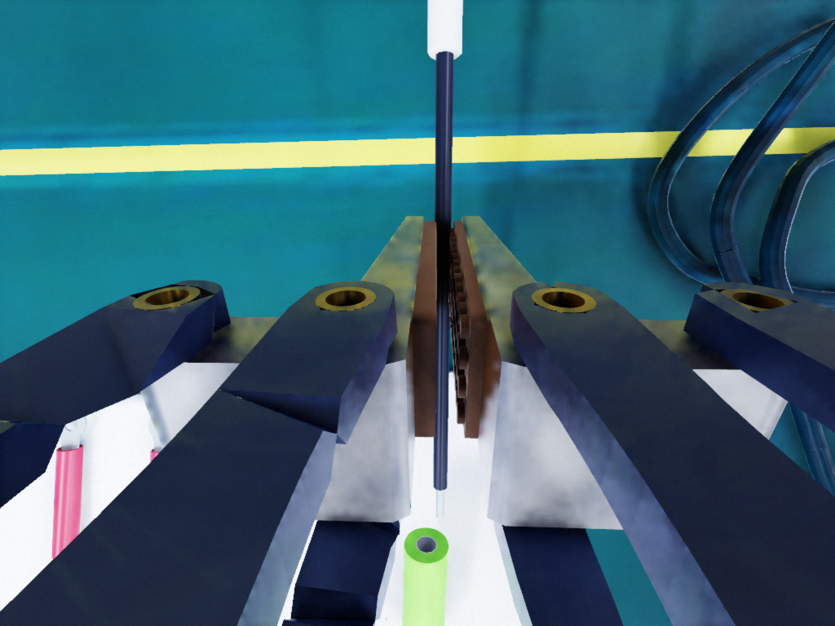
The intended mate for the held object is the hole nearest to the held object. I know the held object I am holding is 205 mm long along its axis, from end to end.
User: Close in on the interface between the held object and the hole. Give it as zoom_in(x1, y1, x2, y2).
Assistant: zoom_in(340, 450, 500, 610)
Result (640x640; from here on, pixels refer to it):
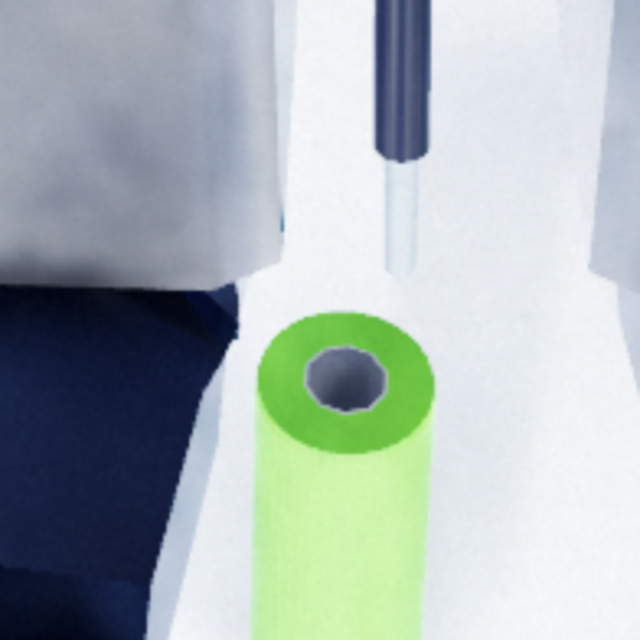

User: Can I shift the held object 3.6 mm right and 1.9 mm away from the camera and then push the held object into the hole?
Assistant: Not yet. That move goes the wrong way. Move the held object 3.6 mm left and 1.9 mm away from the camera. Then slide it straight in.

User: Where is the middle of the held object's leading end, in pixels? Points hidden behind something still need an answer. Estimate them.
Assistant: (400, 266)

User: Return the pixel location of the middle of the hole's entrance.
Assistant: (345, 378)

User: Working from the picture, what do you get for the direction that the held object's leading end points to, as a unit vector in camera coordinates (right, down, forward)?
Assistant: [0.00, 0.98, 0.22]

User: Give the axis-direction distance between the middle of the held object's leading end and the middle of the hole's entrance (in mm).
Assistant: 11.9

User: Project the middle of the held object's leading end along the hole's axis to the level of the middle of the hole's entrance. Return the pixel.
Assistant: (393, 403)

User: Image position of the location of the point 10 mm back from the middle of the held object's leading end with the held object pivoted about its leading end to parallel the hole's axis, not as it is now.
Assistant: (405, 145)

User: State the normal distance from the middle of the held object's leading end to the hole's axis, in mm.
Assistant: 4.1
